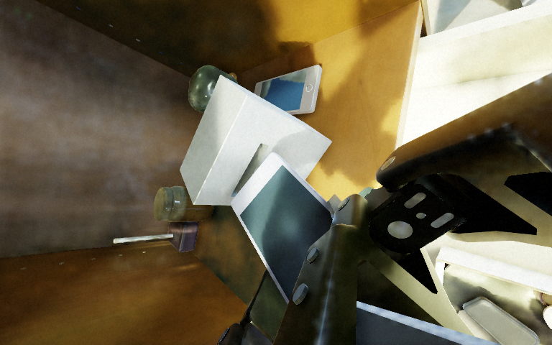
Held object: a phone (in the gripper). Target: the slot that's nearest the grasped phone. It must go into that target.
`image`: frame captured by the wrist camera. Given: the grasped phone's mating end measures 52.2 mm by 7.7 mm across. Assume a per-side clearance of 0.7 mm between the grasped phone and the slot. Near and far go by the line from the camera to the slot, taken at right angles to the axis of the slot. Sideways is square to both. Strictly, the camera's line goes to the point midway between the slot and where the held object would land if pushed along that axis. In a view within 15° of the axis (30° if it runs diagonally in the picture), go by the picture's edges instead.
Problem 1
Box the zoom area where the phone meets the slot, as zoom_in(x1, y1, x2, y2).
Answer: zoom_in(180, 130, 340, 290)
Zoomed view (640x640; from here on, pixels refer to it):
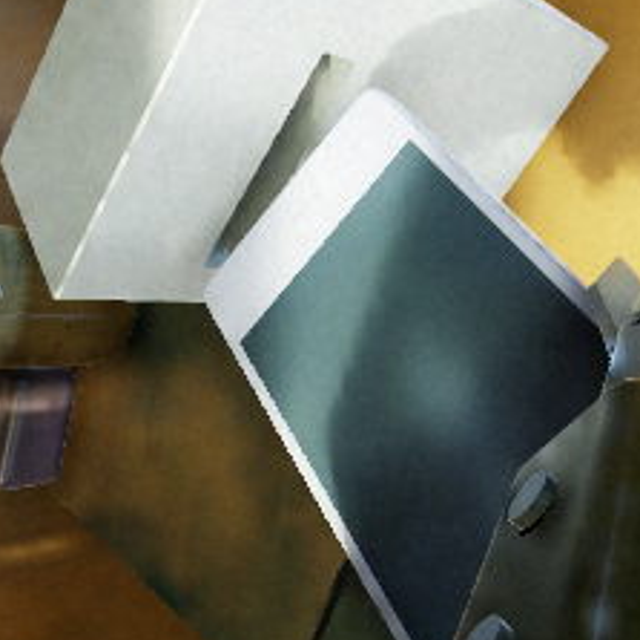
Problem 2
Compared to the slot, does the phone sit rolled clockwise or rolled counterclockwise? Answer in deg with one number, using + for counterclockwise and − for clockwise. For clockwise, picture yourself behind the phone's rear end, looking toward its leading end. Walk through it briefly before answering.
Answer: Across its leading end, its midline runs from (213, 289) to (379, 90)
Matched to the slot, that would run from (236, 293) to (359, 80)
So it's rolled about 13° clockwise
So: -13
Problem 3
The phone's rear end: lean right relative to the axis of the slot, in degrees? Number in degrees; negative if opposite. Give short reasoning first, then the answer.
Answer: Leading end at (294, 192)
50 mm back along its center line: (448, 391)
If it were straight, that would be at (447, 393)
The difference has a component of 2.3 px right
At about 6.73 px/mm, that's 2.3 / 6.73 = 0.3 mm
Its rear end leans asin(0.3 / 50) = 0° that way
So: 0
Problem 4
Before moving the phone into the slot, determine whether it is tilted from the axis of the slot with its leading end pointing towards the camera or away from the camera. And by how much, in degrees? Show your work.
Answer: Leading end at (294, 192)
50 mm back along its center line: (448, 391)
If it were straight, that would be at (447, 393)
The difference has a component of 1.0 px towards the camera
At about 2.68 px/mm, that's 1.0 / 2.68 = 0.4 mm
Its rear end leans asin(0.4 / 50) = 0° that way
So: 0°
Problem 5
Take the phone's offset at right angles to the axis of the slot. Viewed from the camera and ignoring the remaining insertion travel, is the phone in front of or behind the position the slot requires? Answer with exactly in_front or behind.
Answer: in_front
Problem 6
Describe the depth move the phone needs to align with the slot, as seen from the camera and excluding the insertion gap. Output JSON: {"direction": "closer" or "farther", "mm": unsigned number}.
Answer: {"direction": "farther", "mm": 4.5}
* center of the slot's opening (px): (277, 168)
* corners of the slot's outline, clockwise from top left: (323, 50), (357, 62), (237, 269), (201, 267)
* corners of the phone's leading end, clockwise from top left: (367, 82), (390, 98), (227, 293), (198, 285)
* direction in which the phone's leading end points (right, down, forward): [-0.53, -0.57, 0.62]
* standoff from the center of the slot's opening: 11.9 mm
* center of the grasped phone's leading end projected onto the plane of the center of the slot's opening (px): (267, 156)
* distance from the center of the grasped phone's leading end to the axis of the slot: 4.5 mm
